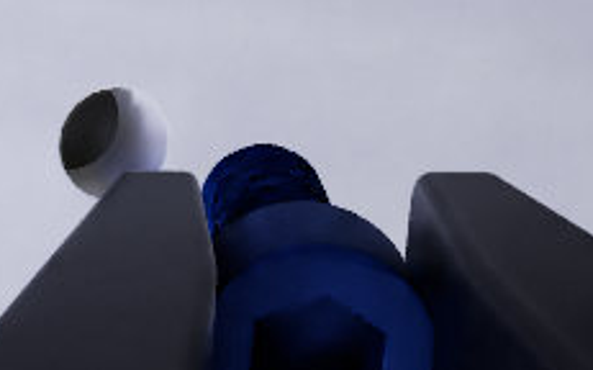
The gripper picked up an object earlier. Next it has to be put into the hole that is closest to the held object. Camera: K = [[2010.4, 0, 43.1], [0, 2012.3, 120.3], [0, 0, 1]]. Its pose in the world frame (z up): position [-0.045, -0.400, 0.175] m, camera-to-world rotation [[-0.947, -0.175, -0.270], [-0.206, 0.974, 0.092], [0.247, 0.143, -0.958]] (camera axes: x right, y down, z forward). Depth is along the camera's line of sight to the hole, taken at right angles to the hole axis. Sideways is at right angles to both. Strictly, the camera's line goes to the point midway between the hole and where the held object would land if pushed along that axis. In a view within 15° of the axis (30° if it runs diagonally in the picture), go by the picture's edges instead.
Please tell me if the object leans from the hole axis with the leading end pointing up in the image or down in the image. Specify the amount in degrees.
up, 12°

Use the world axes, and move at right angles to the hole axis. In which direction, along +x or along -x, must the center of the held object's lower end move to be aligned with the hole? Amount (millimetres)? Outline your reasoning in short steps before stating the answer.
Move down in the image ≈ 1.2 mm, along [0.29, 0.96, 0.00]
Move farther from the camera ≈ 1.4 mm, along [-0.96, 0.29, 0.00]
x: 1.2 × 0.29 + 1.4 × -0.96 = -1.0 mm
Final answer: -x, 1.0 mm

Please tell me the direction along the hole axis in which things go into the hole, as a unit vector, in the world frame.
[0.00, 0.00, -1.00]

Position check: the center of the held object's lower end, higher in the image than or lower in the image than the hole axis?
higher

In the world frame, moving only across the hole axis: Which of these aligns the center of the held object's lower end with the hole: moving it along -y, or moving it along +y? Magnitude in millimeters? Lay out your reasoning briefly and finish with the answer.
Move down in the image ≈ 1.2 mm, along [0.29, 0.96, 0.00]
Move farther from the camera ≈ 1.4 mm, along [-0.96, 0.29, 0.00]
y: 1.2 × 0.96 + 1.4 × 0.29 = 1.6 mm
Final answer: +y, 1.6 mm

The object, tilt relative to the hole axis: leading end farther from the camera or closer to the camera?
farther

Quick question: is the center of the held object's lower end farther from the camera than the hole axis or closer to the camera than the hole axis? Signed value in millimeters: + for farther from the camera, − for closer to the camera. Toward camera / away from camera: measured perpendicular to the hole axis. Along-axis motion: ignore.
-1.4

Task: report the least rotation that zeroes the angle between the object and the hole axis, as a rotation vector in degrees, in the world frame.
[9, -13, 0]
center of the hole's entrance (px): (114, 143)
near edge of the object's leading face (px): (206, 170)
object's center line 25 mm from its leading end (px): (308, 339)
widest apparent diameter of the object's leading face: 128 px
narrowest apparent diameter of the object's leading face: 120 px
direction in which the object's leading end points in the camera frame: [0.01, -0.25, 0.97]
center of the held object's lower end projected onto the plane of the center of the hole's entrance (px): (107, 122)
